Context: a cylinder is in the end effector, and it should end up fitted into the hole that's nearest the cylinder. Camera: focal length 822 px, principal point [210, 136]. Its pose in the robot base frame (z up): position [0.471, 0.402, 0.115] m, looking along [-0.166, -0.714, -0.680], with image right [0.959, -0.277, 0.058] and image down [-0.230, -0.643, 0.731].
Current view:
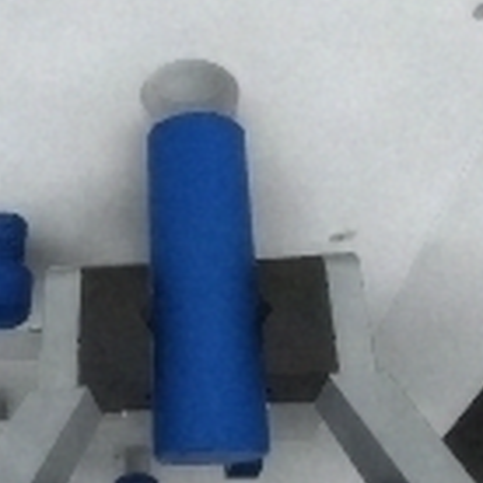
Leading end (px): [195, 134]
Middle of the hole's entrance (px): [190, 97]
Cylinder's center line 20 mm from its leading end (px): [201, 252]
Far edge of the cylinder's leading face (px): [197, 156]
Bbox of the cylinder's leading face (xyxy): [146, 110, 244, 156]
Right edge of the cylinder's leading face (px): [244, 132]
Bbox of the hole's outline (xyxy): [141, 60, 239, 130]
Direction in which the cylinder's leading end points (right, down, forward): [-0.05, -0.88, 0.47]
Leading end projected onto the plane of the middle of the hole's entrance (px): [193, 93]
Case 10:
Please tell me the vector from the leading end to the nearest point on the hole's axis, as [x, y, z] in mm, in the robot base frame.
[-0.8, -0.7, 0.0]
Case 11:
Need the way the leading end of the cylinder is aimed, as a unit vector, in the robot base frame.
[0.08, 0.25, -0.97]
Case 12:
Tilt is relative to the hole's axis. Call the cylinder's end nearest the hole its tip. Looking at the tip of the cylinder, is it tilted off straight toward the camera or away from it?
Toward
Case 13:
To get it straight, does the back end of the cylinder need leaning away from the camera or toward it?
Toward the camera
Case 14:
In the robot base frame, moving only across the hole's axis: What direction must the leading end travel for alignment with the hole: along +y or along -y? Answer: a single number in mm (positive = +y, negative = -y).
-0.7
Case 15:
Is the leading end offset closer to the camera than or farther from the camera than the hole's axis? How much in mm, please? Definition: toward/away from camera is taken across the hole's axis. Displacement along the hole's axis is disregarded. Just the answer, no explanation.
0.8 mm closer
